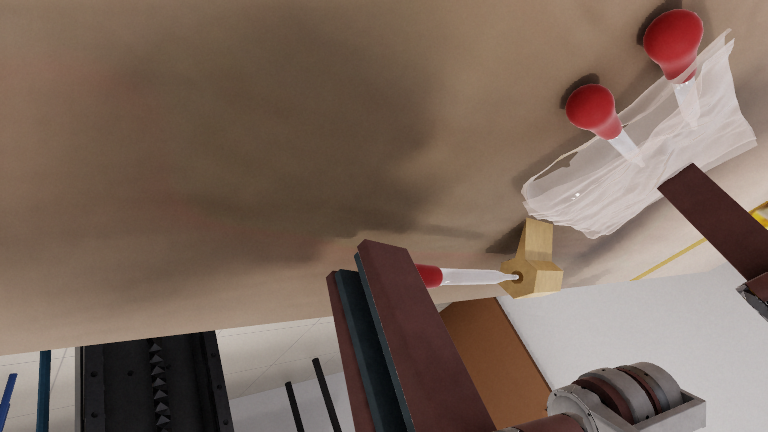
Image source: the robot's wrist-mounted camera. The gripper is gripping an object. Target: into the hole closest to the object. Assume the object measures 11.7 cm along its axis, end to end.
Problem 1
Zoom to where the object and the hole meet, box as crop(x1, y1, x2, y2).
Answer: crop(450, 220, 550, 320)
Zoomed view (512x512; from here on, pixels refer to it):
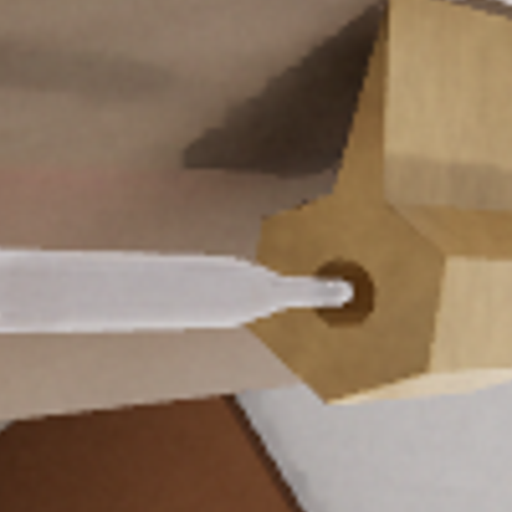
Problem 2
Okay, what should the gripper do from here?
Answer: It's lined up and straight, so push it straight in.
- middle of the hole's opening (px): [342, 293]
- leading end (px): [340, 292]
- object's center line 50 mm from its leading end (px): [104, 290]
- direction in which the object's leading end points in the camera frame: [0.68, 0.12, 0.72]
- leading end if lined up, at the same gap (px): [336, 293]
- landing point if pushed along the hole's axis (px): [346, 292]
